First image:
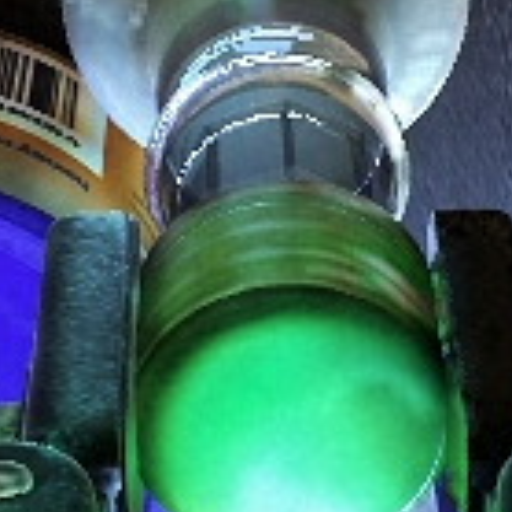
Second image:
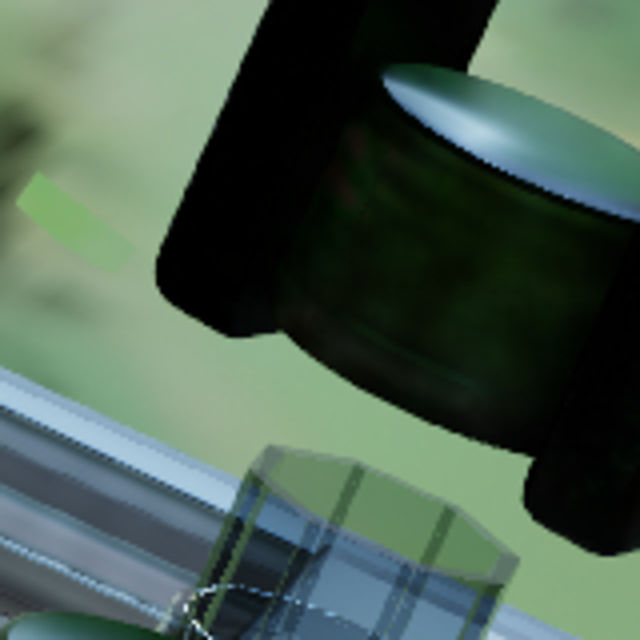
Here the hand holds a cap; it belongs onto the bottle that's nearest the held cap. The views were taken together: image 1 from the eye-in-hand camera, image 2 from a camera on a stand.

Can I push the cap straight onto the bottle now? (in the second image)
Not yet. Shift the cap 2.0 mm away from the camera. Then guide it straight on.
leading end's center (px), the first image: (284, 312)
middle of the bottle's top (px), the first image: (283, 269)
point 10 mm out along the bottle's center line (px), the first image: (286, 326)
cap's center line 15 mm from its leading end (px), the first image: (288, 409)
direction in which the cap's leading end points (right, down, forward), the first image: [0.00, -0.46, 0.89]
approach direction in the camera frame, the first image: [-0.01, -0.46, 0.89]
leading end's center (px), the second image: (438, 374)
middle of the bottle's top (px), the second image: (385, 513)
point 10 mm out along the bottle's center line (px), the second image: (442, 384)
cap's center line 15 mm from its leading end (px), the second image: (527, 179)
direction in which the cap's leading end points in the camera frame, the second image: [-0.39, 0.88, 0.27]
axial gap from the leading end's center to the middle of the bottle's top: 11.1 mm
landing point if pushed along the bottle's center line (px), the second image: (375, 517)
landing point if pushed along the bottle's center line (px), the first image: (280, 249)
